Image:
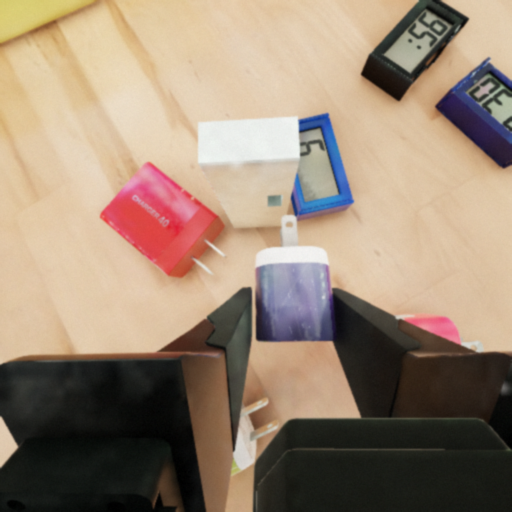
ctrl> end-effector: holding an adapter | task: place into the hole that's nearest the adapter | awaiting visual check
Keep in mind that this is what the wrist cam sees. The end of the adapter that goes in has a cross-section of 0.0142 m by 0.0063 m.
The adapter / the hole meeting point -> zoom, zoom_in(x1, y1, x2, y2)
zoom_in(170, 180, 350, 360)
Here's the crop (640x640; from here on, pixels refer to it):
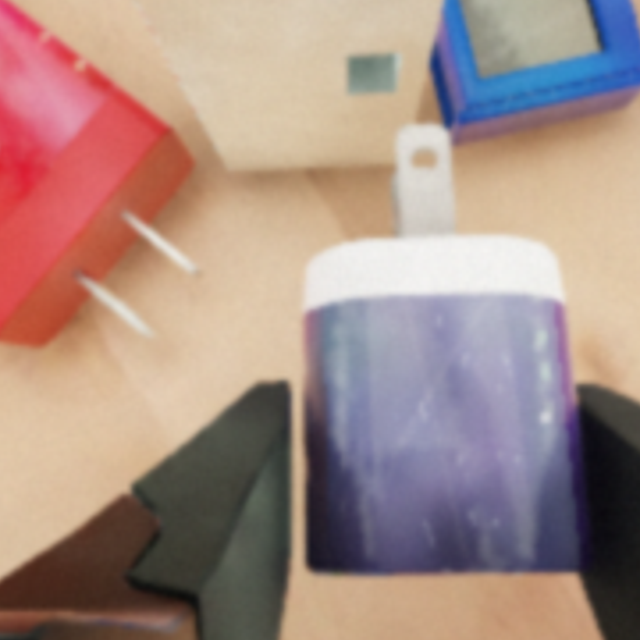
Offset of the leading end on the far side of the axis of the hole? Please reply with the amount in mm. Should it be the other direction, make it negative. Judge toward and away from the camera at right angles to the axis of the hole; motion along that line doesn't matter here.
-2
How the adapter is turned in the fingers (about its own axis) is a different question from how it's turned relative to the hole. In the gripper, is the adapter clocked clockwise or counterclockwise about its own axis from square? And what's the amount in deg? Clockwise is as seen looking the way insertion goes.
0 degrees
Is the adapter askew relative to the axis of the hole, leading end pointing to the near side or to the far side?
Far side
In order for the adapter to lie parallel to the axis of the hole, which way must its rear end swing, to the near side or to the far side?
Far side
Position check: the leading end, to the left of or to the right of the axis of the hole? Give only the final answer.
Right
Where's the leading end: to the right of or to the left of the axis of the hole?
Right
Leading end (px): (417, 148)
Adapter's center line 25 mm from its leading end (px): (428, 340)
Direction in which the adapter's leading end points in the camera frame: [-0.01, -0.95, 0.30]
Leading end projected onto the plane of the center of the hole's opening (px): (413, 67)
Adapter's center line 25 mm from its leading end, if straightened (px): (426, 345)
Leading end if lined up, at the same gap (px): (376, 155)
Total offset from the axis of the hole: 6 mm
